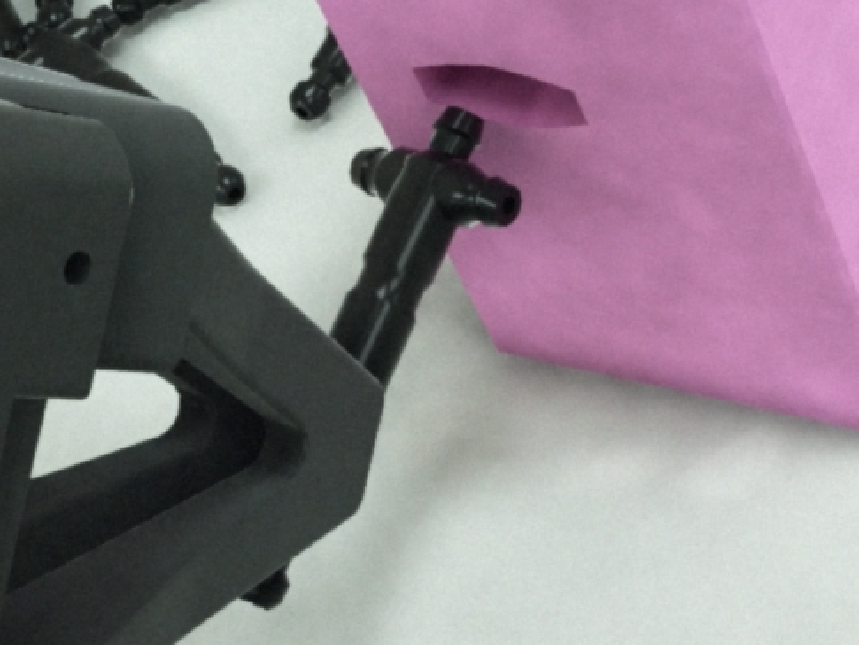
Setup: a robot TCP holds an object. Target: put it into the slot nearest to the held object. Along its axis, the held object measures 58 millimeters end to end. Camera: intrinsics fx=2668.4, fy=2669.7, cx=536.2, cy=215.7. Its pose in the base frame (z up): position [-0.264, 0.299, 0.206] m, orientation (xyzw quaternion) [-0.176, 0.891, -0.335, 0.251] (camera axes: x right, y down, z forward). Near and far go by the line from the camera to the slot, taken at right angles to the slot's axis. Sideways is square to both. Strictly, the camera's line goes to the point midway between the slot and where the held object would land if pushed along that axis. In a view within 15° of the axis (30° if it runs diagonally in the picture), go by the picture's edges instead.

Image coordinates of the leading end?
[465, 114]
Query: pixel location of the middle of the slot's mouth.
[498, 95]
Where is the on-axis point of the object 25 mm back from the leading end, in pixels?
[375, 320]
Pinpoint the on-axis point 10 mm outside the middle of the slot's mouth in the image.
[453, 160]
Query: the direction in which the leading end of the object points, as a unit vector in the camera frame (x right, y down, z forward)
[0.38, -0.90, 0.20]
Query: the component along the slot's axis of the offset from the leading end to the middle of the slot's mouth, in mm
2.1
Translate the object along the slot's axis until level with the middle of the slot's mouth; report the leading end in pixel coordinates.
[474, 101]
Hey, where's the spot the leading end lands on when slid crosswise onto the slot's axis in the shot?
[489, 109]
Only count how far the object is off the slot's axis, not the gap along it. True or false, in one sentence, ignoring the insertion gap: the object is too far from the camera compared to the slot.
True, it is too far from the camera.
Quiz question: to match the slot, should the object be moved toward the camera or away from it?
Toward it
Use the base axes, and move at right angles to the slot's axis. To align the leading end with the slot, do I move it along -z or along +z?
+z
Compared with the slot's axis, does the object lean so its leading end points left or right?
left
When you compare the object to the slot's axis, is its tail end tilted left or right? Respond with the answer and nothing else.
right
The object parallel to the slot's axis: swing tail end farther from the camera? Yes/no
no
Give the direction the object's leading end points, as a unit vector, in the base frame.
[-0.07, -0.93, 0.36]
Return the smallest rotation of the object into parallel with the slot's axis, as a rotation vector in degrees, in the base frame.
[21, 0, 4]
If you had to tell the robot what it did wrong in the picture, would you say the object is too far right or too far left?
I'd say it's too far left.
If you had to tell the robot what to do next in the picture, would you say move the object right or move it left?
I'd say move it right.
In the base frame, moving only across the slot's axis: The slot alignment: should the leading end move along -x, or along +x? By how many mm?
3.9 mm -x
